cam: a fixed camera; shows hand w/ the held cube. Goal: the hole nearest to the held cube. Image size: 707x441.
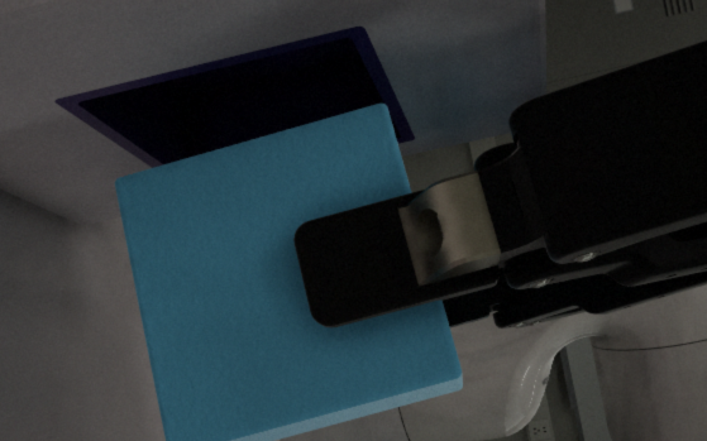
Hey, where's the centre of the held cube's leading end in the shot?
(278, 179)
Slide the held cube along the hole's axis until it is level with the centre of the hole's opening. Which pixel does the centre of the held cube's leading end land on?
(271, 126)
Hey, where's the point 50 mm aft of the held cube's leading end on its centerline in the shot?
(326, 376)
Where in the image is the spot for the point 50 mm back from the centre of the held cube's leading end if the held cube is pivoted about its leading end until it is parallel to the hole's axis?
(305, 380)
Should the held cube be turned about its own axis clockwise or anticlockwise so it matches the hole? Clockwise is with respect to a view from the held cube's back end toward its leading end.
Anticlockwise
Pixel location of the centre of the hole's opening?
(258, 122)
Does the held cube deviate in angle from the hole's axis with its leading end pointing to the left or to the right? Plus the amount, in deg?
Left, 6 deg
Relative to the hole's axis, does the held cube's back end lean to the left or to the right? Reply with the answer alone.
Right
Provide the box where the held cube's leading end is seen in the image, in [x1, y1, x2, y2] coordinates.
[111, 99, 405, 238]
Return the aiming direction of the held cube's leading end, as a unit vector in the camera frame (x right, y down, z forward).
[-0.26, -0.94, 0.22]
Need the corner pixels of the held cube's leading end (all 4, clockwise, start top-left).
(111, 177), (385, 99), (405, 180), (198, 238)
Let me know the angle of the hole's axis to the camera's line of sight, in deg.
66 deg
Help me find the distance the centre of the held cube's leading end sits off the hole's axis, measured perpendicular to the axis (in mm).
4.4 mm
